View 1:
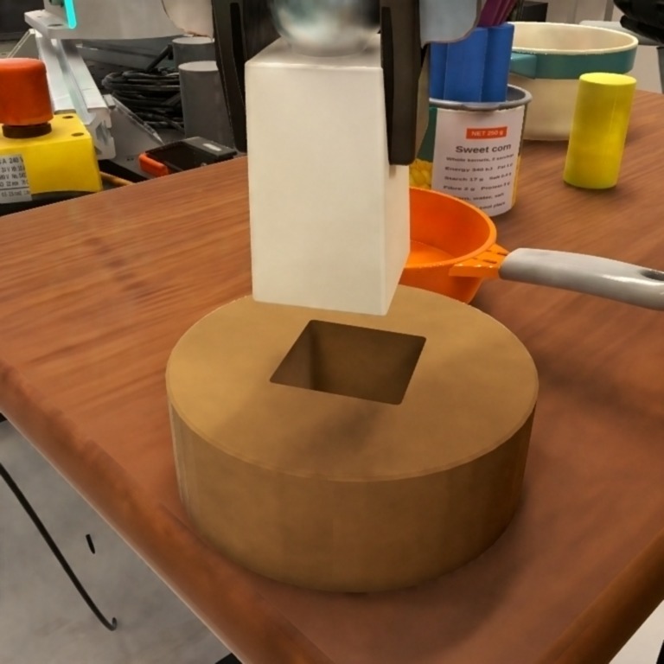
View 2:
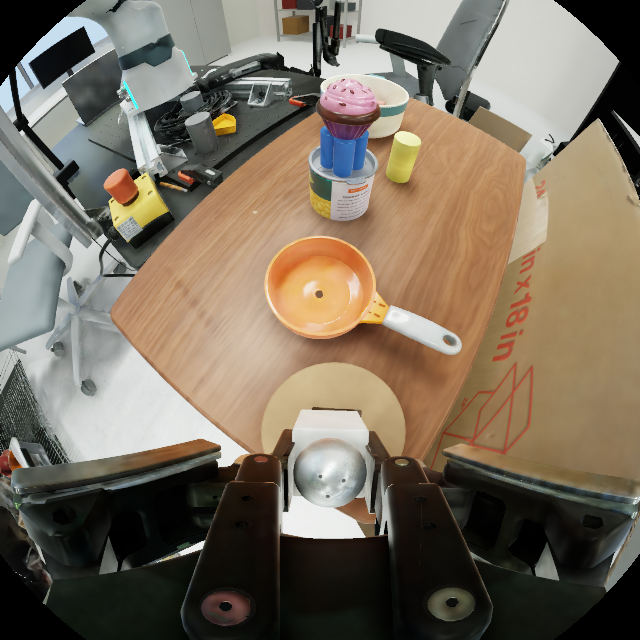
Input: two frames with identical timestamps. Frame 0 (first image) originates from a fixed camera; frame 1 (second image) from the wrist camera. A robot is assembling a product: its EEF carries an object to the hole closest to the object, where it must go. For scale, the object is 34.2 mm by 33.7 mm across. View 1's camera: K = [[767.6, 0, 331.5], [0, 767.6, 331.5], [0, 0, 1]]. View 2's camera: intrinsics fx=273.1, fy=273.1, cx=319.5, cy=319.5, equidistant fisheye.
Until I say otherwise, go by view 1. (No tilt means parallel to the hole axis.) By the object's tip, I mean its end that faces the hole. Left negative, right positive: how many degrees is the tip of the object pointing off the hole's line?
2°
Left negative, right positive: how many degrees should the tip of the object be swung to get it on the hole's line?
-2°
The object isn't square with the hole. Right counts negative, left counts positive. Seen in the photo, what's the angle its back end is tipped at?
2°
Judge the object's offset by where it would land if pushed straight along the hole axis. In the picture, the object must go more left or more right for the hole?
More right
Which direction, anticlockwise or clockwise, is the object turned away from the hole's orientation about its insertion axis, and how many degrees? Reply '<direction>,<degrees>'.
anticlockwise,2
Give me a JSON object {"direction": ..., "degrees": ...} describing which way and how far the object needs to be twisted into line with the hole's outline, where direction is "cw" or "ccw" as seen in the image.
{"direction": "cw", "degrees": 2}
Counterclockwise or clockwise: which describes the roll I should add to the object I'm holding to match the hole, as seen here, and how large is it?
Clockwise, 2°.
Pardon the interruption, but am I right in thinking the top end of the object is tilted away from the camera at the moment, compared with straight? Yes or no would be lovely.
No
